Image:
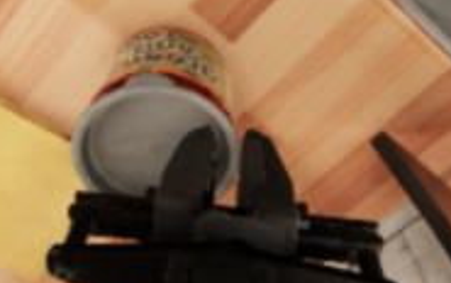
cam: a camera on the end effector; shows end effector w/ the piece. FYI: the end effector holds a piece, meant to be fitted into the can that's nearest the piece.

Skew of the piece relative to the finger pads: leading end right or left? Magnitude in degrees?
Can't tell exactly from this view: probably between 9° left and 24° right. A closer look or another angle would help.

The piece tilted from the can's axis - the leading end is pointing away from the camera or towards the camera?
towards
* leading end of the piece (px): [156, 147]
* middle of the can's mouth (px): [158, 139]
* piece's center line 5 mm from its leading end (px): [155, 155]
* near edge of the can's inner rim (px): [168, 72]
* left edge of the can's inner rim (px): [83, 128]
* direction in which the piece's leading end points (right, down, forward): [0.03, -0.48, 0.87]
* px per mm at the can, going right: 2.4
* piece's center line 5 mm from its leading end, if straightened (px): [155, 154]
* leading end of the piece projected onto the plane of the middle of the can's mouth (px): [157, 140]
